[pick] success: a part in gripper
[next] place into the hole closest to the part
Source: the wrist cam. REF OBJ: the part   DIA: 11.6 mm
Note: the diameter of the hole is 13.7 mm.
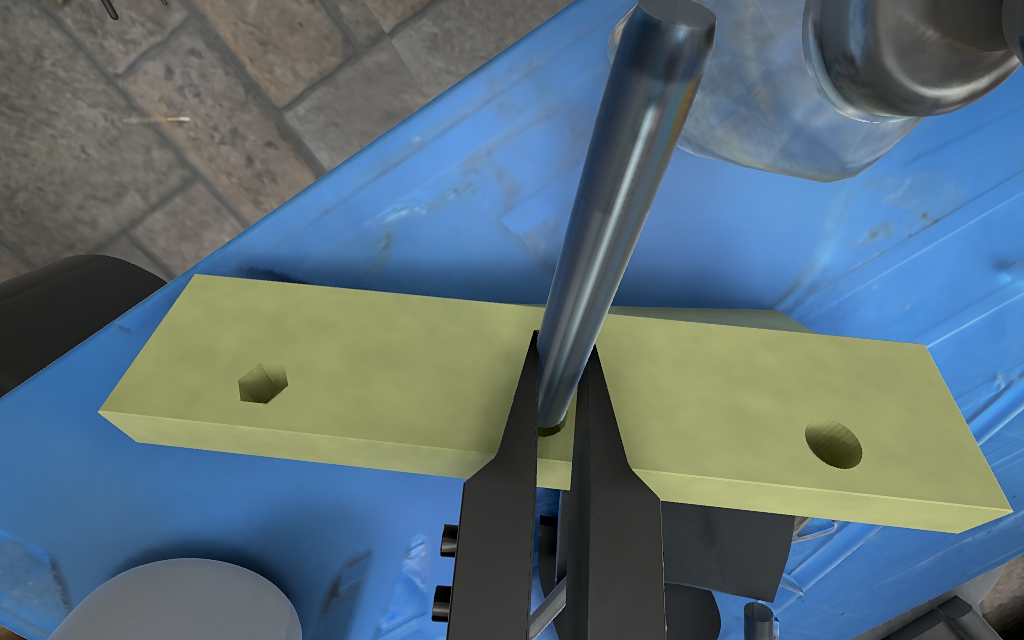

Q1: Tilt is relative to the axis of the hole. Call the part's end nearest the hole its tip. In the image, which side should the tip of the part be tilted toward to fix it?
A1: Right

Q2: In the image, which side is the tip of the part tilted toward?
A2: Left

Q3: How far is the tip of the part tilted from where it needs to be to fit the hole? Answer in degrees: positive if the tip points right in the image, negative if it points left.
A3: -5°
